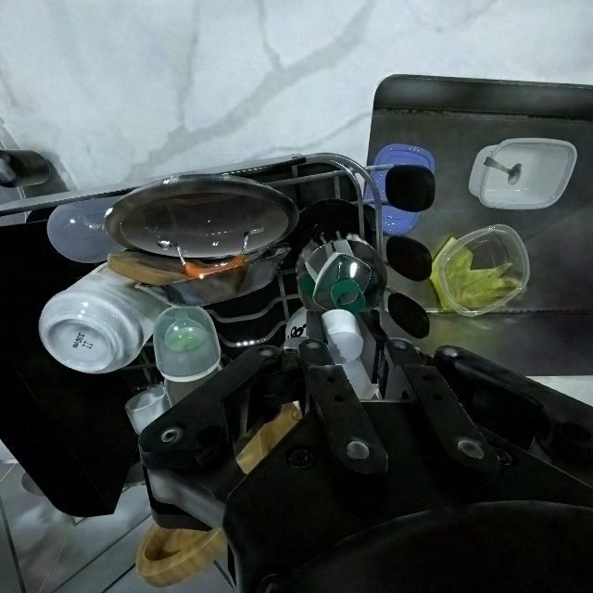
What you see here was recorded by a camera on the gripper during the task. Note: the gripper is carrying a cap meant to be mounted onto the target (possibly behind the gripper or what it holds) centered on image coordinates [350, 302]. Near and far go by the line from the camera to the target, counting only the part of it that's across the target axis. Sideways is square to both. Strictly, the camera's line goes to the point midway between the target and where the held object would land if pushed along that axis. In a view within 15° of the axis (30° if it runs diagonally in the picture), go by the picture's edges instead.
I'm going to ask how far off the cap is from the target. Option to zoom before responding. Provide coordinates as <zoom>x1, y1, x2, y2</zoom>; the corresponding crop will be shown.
<zoom>250, 240, 370, 360</zoom>
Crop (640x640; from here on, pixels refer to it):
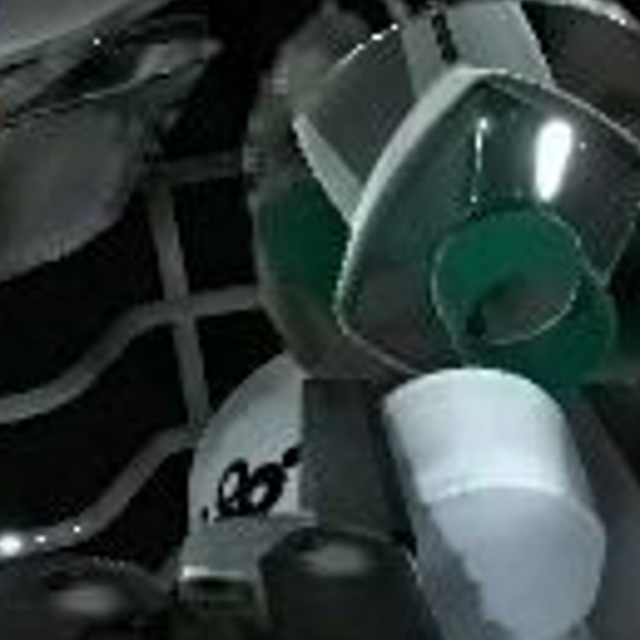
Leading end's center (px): [459, 459]
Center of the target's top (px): [537, 333]
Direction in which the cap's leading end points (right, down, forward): [-0.05, -0.54, 0.84]
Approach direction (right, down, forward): [-0.06, -0.43, 0.90]
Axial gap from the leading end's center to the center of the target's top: 35.5 mm
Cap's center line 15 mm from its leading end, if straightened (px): [486, 540]
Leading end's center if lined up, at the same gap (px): [609, 484]
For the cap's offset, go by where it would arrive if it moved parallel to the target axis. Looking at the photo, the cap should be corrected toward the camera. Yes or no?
No
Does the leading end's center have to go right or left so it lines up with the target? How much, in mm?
Right, 13.3 mm
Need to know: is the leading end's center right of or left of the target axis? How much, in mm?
Left, 13.3 mm
